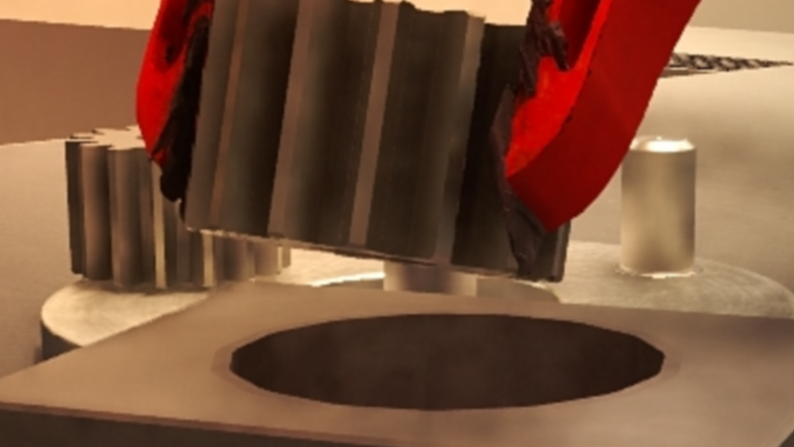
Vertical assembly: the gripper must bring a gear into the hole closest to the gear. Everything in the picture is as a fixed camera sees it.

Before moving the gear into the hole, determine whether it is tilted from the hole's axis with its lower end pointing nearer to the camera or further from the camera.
nearer
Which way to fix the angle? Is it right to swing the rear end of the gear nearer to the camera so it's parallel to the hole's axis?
yes
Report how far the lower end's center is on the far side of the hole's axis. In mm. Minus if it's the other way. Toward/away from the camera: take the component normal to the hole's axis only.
7.4
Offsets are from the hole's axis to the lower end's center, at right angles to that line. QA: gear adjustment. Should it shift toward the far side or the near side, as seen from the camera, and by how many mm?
Near side, 7.4 mm
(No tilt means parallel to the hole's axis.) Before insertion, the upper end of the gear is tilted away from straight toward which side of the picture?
Right
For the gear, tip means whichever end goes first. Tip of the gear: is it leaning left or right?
Left.
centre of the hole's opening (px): (447, 357)
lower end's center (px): (372, 256)
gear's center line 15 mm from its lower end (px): (391, 121)
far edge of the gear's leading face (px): (369, 260)
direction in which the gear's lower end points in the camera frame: [-0.14, 0.99, 0.04]
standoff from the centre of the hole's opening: 9.8 mm
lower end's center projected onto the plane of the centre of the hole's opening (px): (373, 343)
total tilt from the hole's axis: 15°
